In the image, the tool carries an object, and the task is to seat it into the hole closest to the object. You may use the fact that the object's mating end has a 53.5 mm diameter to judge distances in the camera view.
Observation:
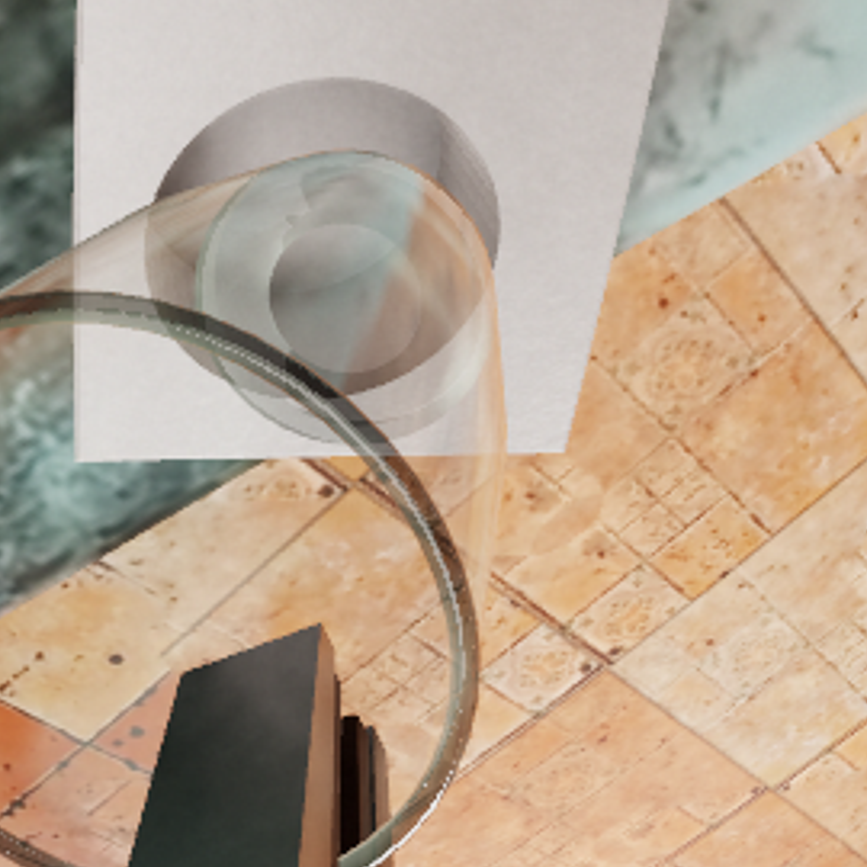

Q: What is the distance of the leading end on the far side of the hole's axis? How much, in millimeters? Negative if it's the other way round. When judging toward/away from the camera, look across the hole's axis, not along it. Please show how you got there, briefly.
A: Leading end at (351, 289), hole at (325, 248)
Gap along the axis ≈ 10.7 mm
Pushed straight in, it lands at (339, 258)
Its miss has a component of 14.2 px away from the camera
Scale that way ≈ 5.31 px/mm
Offset = 14.2 / 5.31 = 2.7 mm
Answer: +2.7
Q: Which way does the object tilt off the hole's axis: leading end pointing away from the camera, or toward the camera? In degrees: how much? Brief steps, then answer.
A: Leading end at (351, 289)
50 mm back along its center line: (274, 400)
If it were straight, that would be at (427, 479)
The difference has a component of 105.3 px toward the camera
At about 6.48 px/mm, that's 105.3 / 6.48 = 16.2 mm
Its rear end leans asin(16.2 / 50) = 19° that way, so its leading end points away from the camera
Answer: 19° away
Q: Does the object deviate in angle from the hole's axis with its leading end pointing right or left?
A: right
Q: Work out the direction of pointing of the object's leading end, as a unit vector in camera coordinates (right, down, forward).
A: [0.22, -0.42, 0.88]
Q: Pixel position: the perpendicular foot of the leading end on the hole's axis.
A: (337, 279)
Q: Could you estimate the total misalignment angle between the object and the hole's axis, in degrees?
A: 25
